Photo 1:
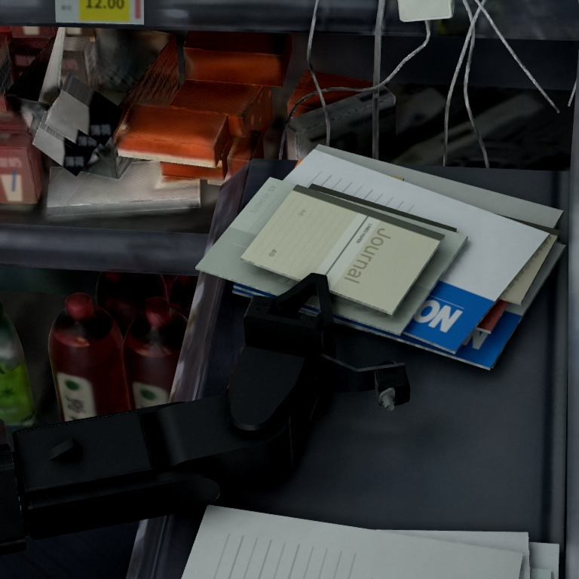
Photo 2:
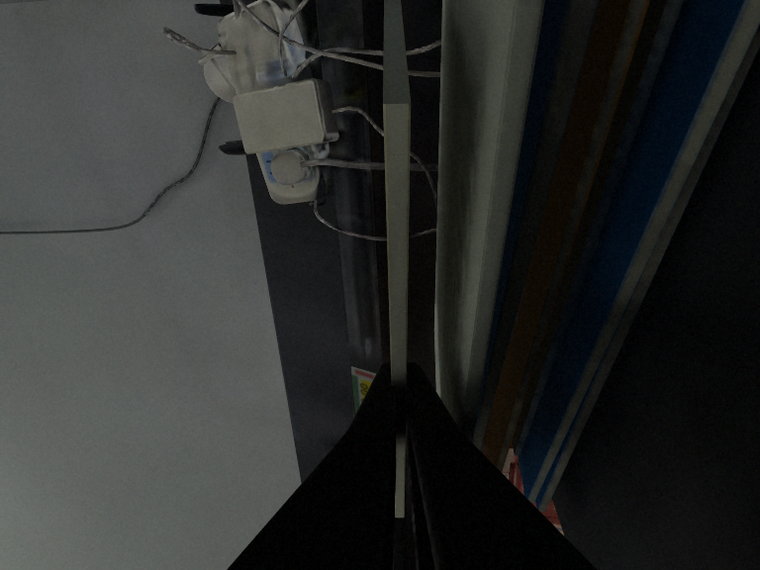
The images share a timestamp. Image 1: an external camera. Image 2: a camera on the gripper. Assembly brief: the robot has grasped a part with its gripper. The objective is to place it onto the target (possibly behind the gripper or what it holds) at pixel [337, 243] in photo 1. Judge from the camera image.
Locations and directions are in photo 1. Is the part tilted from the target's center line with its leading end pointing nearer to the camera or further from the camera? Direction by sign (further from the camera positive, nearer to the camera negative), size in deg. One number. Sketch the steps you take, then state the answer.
If it were straight, the part would be seen about 49° from end-on
It's seen about 45° from end-on
Its tail end leans 49 - 45 = 4° nearer to the camera, so its leading end points further from the camera
Answer: 4

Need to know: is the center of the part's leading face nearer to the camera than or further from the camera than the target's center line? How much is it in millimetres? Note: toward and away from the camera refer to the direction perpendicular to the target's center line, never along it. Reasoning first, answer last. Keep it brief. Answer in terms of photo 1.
Photo 1: leading end at [343, 248], target at [337, 243]
Photo 2: leading end at [401, 272], target at [440, 270]
Let g be the gap along the axis, d the offset away from photo 1's camera, and s the offset to the right in photo 1
s ≈ 4.6 mm
In photo 1 it looks -5.0 mm out along the axis: 0.76 g + 0.65 d = -5.0
In photo 2 it looks 12.8 mm out along the axis: 1.0 g + 0.04 d - 0.01 s = 12.8
Solving: g = 13.8 mm, d = -23.8 mm
Answer: 23.8 mm nearer
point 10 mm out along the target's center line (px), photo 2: [414, 270]
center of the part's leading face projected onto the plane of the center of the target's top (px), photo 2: [443, 272]
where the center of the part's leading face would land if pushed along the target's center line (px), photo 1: [343, 260]

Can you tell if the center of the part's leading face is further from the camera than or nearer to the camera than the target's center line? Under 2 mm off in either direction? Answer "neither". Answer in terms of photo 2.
nearer

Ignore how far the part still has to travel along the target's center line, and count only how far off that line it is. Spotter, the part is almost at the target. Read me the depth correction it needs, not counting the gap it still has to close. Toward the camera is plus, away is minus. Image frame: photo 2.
-24.1 mm

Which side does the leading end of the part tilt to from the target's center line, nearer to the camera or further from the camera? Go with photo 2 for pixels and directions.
further

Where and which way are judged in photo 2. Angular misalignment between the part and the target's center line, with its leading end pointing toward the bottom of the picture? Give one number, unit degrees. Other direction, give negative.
-1
